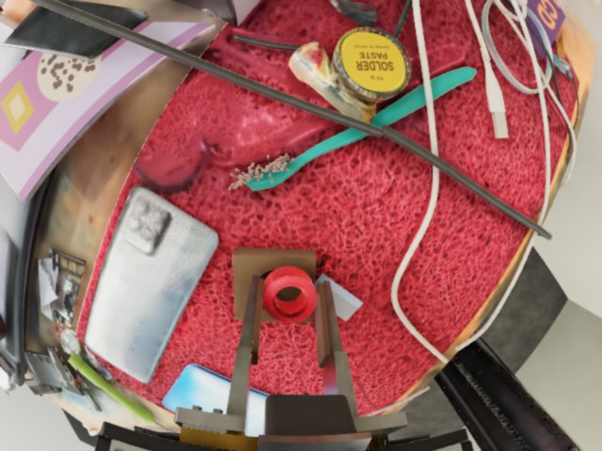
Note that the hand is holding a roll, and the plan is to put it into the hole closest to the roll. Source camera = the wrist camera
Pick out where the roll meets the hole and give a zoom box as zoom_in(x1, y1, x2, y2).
zoom_in(220, 230, 330, 340)
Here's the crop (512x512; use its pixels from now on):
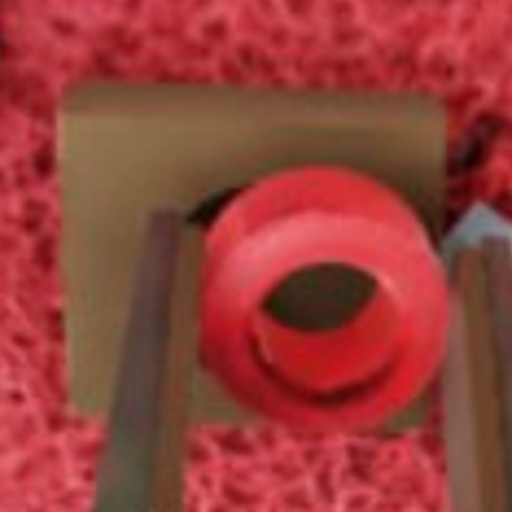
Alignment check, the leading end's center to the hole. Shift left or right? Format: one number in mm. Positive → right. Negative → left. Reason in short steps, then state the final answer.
Leading end at (315, 276), hole at (272, 290)
Gap along the axis ≈ 5.1 mm
Pushed straight in, it lands at (314, 260)
Its miss has a component of 41.9 px right
Scale that way ≈ 7.39 px/mm
Offset = 41.9 / 7.39 = 5.7 mm
=> -5.7
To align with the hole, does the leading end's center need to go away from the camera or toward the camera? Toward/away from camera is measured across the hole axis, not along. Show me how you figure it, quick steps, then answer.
Leading end at (315, 276), hole at (272, 290)
Gap along the axis ≈ 5.1 mm
Pushed straight in, it lands at (314, 260)
Its miss has a component of 30.9 px toward the camera
Scale that way ≈ 6.62 px/mm
Offset = 30.9 / 6.62 = 4.7 mm
=> away
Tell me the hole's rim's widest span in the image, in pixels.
232 px
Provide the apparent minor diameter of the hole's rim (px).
205 px
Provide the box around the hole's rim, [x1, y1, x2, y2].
[156, 183, 387, 389]
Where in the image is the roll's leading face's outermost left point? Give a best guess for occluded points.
(196, 277)
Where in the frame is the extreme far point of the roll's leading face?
(313, 378)
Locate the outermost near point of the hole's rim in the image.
(273, 182)
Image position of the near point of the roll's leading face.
(316, 165)
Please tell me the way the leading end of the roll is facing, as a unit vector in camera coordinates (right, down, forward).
[-0.14, -0.20, 0.97]
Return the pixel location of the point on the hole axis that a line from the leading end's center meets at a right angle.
(271, 307)
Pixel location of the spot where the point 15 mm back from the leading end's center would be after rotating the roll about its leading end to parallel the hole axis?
(316, 328)
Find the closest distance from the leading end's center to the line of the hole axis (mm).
7.3 mm
